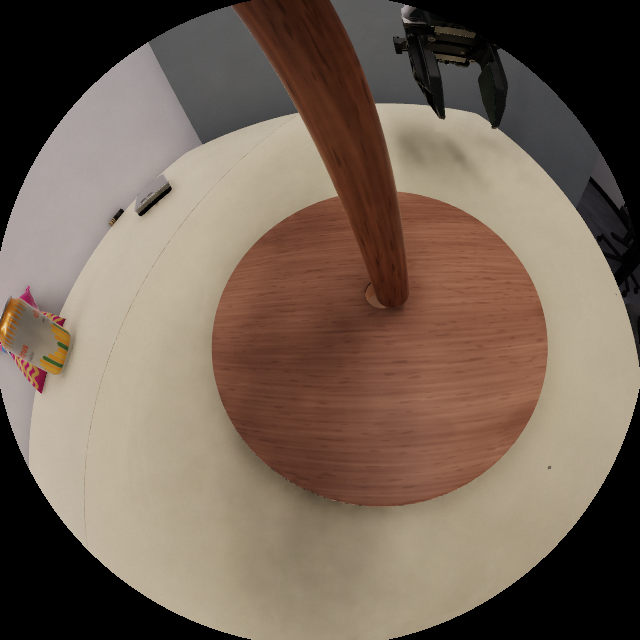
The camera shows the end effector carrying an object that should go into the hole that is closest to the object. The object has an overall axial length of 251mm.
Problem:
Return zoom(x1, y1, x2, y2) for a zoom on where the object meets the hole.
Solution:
zoom(320, 200, 470, 350)
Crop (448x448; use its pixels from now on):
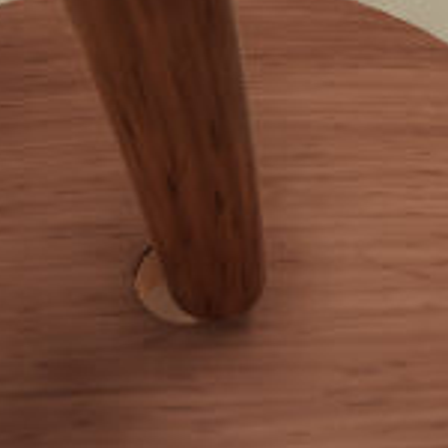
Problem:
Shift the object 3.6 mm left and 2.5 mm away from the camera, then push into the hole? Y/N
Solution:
No. Swing the object's rear end 8° right and 4° away from the camera, pivoting on its bottom. Then make that move, and slide it straight in.
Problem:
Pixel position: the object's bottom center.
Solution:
[216, 278]
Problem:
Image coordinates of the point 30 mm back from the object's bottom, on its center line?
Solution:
[174, 92]
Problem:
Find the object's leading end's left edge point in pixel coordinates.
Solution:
[165, 278]
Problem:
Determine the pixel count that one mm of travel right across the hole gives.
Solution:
8.0
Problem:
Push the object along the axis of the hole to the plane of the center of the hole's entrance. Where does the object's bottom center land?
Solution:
[214, 295]
